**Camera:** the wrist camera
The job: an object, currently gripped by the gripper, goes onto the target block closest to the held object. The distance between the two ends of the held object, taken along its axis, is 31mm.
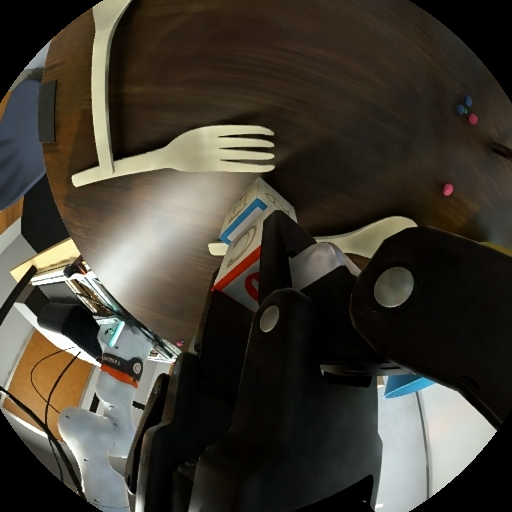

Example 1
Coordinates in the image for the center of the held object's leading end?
(272, 245)
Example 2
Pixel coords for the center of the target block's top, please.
(259, 237)
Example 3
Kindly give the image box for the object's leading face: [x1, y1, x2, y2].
[228, 203, 316, 278]
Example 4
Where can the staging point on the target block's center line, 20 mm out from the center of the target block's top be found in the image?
(256, 267)
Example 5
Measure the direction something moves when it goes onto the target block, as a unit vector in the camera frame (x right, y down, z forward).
[0.07, -0.65, 0.76]
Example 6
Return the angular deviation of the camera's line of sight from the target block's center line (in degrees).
35°
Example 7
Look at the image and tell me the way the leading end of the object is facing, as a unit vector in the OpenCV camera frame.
[0.13, -0.59, 0.80]
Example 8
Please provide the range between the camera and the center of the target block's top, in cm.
9.7 cm
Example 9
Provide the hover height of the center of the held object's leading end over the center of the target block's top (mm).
3.4 mm
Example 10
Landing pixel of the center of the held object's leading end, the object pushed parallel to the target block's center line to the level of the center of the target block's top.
(272, 240)
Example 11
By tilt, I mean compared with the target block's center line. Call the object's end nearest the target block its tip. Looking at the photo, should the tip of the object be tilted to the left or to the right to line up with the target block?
To the left.
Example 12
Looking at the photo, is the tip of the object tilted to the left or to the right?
To the right.
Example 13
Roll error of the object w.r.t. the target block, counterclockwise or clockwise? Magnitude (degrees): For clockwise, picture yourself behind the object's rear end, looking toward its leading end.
0°
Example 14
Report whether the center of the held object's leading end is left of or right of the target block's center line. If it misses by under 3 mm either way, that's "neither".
Right
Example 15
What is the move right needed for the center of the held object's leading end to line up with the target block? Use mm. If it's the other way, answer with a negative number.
-6.3
